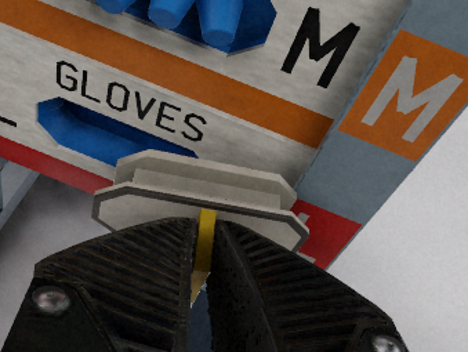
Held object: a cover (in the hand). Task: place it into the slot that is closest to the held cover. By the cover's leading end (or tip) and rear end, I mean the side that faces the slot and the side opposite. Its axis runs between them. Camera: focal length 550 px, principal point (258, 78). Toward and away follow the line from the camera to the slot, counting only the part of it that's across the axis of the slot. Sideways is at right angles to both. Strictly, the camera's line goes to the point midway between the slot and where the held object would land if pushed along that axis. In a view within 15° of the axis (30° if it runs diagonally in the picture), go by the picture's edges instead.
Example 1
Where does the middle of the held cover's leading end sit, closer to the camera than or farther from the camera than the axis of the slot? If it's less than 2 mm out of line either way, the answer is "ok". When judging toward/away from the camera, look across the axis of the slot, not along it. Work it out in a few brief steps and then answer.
Leading end at (206, 185), slot at (121, 148)
Gap along the axis ≈ 11.1 mm
Pushed straight in, it lands at (218, 155)
Its miss has a component of 35.3 px closer to the camera
Scale that way ≈ 1.96 px/mm
Offset = 35.3 / 1.96 = 18.0 mm
Final answer: Closer
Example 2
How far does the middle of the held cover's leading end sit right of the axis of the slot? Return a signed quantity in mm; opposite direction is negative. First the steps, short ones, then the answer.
Leading end at (206, 185), slot at (121, 148)
Gap along the axis ≈ 11.1 mm
Pushed straight in, it lands at (218, 155)
Its miss has a component of 89.8 px right
Scale that way ≈ 3.3 px/mm
Offset = 89.8 / 3.3 = 27.2 mm
Final answer: 27.2
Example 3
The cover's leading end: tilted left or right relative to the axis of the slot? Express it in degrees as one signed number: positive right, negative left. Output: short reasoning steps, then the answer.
Leading end at (206, 185)
20 mm back along its center line: (197, 252)
If it were straight, that would be at (181, 247)
The difference has a component of 17.9 px right
At about 3.9 px/mm, that's 17.9 / 3.9 = 4.6 mm
Its rear end leans asin(4.6 / 20) = 13° that way, so its leading end points left
Final answer: -13
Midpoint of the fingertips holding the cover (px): (200, 239)
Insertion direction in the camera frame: [0.25, -0.64, 0.73]
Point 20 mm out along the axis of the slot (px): (91, 200)
